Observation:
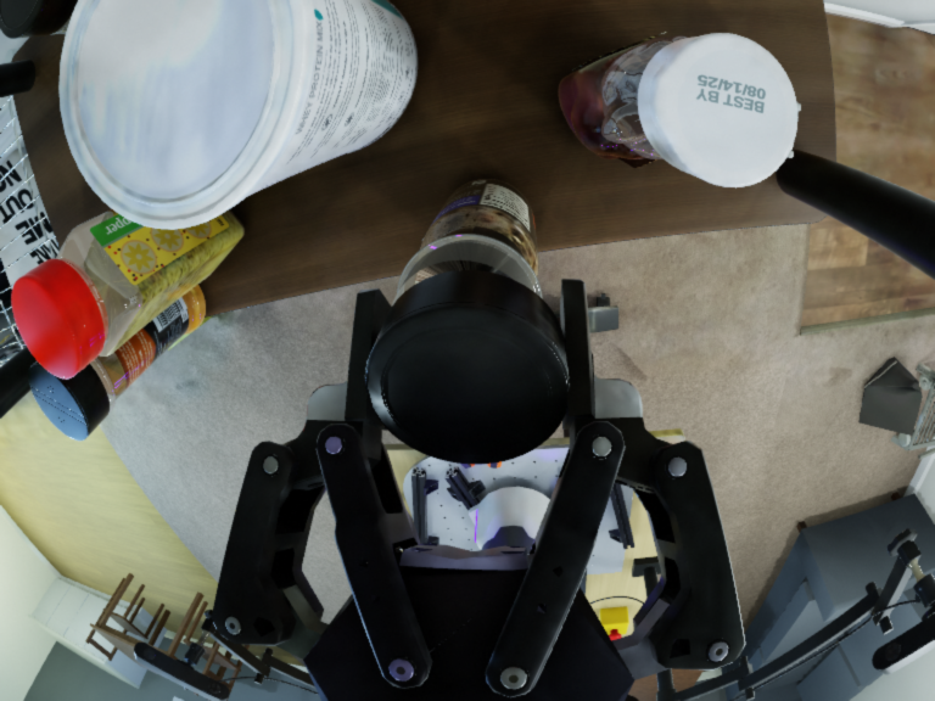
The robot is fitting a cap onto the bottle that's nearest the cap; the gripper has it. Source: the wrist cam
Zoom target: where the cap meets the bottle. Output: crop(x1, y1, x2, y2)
crop(280, 140, 640, 500)
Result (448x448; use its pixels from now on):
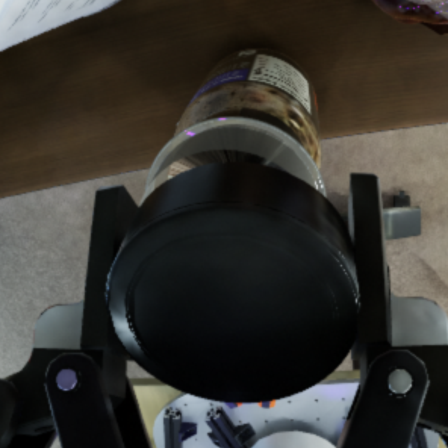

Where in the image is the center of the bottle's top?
(234, 207)

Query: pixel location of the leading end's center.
(239, 265)

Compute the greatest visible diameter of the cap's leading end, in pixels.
229 px

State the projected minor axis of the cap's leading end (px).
184 px

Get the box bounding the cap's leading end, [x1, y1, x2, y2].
[127, 160, 354, 347]

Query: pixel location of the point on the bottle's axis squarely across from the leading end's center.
(218, 273)

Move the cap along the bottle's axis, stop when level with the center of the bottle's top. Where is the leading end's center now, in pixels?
(250, 200)

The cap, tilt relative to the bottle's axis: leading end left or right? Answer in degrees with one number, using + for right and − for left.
-1

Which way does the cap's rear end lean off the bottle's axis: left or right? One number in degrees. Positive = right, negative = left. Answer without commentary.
1

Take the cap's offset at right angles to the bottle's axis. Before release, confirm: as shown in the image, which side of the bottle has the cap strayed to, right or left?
Right

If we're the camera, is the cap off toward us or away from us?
toward us

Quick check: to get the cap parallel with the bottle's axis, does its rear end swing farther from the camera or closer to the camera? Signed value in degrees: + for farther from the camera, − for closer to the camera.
-4

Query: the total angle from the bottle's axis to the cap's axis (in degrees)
4 degrees
